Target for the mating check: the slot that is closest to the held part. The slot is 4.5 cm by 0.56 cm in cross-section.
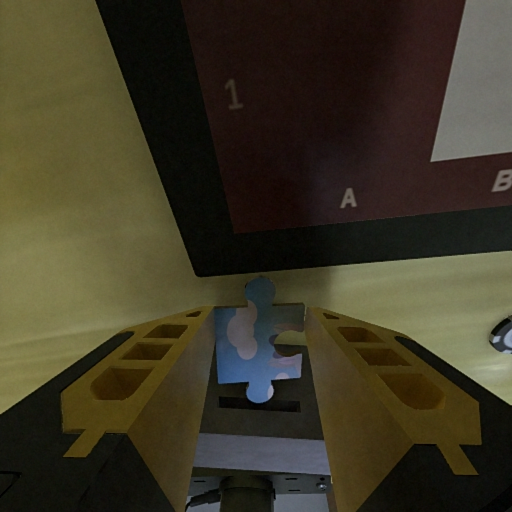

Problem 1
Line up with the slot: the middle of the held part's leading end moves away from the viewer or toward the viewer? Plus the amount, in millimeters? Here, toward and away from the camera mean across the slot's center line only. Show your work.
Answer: Leading end at (259, 400), slot at (258, 404)
Gap along the axis ≈ 4.7 mm
Pushed straight in, it lands at (259, 405)
Its miss has a component of 0.8 px toward the viewer
Scale that way ≈ 2.05 px/mm
Offset = 0.8 / 2.05 = 0.4 mm
Final answer: Away, 0.4 mm

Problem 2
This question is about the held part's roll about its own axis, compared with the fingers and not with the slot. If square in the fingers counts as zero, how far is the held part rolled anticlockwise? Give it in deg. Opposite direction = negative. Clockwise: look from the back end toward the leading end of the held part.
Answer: 5

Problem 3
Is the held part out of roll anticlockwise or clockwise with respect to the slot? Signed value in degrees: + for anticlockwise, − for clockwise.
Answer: 6

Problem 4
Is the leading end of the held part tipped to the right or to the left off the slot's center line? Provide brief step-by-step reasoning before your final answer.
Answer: Leading end at (259, 400)
50 mm back along its center line: (259, 316)
If it were straight, that would be at (266, 335)
The difference has a component of 8.9 px to the left
At about 2.28 px/mm, that's 8.9 / 2.28 = 3.9 mm
Its back end leans asin(3.9 / 50) = 4° that way, so its leading end points to the right
Final answer: Right

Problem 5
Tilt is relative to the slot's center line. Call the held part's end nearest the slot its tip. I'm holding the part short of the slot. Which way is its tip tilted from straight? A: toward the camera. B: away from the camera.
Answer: A

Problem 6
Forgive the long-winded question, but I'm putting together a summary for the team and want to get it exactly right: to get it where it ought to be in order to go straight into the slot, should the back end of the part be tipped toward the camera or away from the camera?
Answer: Toward

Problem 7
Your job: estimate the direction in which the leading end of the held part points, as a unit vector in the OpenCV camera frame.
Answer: [0.00, 0.97, 0.26]

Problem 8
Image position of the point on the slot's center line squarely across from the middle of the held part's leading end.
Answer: (259, 399)
